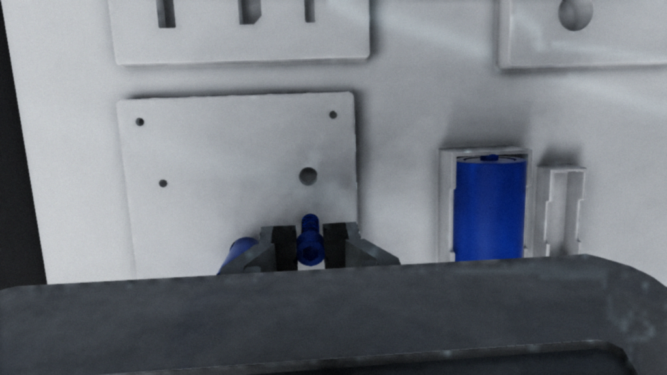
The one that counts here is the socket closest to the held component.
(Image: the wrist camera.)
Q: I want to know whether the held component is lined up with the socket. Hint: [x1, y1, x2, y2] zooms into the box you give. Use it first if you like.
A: [260, 130, 410, 280]
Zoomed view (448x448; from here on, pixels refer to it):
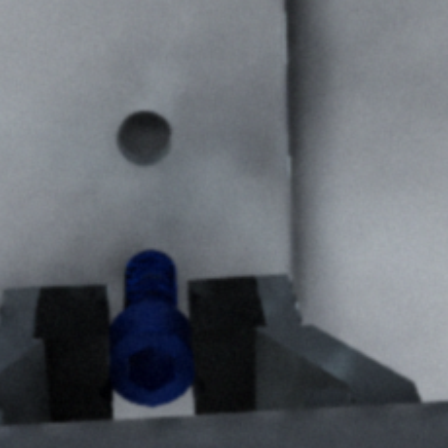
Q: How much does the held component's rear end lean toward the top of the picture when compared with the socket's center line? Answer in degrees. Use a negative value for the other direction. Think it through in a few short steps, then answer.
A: Leading end at (150, 270)
20 mm back along its center line: (151, 337)
If it were straight, that would be at (151, 305)
The difference has a component of 33.3 px toward the bottom of the picture
At about 6.75 px/mm, that's 33.3 / 6.75 = 4.9 mm
Its rear end leans asin(4.9 / 20) = 14° that way, so its leading end points toward the top of the picture
Answer: -14
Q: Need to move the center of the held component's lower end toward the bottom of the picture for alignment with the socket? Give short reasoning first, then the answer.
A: Leading end at (150, 270), socket at (145, 138)
Gap along the axis ≈ 9.4 mm
Pushed straight in, it lands at (150, 256)
Its miss has a component of 118.4 px toward the bottom of the picture
Scale that way ≈ 5.97 px/mm
Offset = 118.4 / 5.97 = 19.8 mm
Answer: no
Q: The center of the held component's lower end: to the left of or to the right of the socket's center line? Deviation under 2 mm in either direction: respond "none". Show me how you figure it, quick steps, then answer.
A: Leading end at (150, 270), socket at (145, 138)
Gap along the axis ≈ 9.4 mm
Pushed straight in, it lands at (150, 256)
Its miss has a component of 3.8 px to the right
Scale that way ≈ 6.09 px/mm
Offset = 3.8 / 6.09 = 0.6 mm
Answer: none
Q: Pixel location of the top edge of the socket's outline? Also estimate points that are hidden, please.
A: (144, 111)
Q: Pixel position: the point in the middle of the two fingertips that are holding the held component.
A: (149, 319)
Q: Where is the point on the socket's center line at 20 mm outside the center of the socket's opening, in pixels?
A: (145, 157)
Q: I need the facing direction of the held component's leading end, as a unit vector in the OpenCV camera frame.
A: [-0.06, -0.41, 0.91]
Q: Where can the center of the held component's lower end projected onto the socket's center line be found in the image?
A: (145, 147)
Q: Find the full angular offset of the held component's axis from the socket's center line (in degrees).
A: 14 degrees
